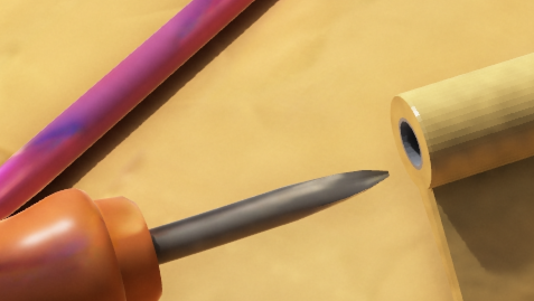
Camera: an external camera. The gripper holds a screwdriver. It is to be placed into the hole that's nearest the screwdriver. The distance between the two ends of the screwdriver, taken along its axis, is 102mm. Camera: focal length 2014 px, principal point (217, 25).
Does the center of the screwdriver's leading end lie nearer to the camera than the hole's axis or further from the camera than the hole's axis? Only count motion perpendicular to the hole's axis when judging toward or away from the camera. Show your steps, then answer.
Leading end at (388, 173), hole at (410, 143)
Gap along the axis ≈ 5.9 mm
Pushed straight in, it lands at (423, 162)
Its miss has a component of 6.1 px nearer to the camera
Scale that way ≈ 1.93 px/mm
Offset = 6.1 / 1.93 = 3.2 mm
=> Nearer
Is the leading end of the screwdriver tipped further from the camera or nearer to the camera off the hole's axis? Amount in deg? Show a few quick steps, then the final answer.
If it were straight, the screwdriver would be seen about 73° from end-on
It's seen about 74° from end-on
Its tail end leans 74 - 73 = 1° further from the camera, so its leading end points nearer to the camera
=> Nearer, 1 degree
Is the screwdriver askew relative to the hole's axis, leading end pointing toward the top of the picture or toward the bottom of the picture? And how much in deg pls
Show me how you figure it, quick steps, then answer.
Leading end at (388, 173)
50 mm back along its center line: (79, 267)
If it were straight, that would be at (80, 271)
The difference has a component of 3.5 px toward the top of the picture
At about 6.75 px/mm, that's 3.5 / 6.75 = 0.5 mm
Its tail end leans asin(0.5 / 50) = 1° that way, so its leading end points toward the bottom of the picture
=> Down, 1 degree
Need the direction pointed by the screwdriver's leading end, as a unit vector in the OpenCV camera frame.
[0.94, -0.26, 0.23]
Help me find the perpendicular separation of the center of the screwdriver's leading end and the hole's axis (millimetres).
4.7 mm
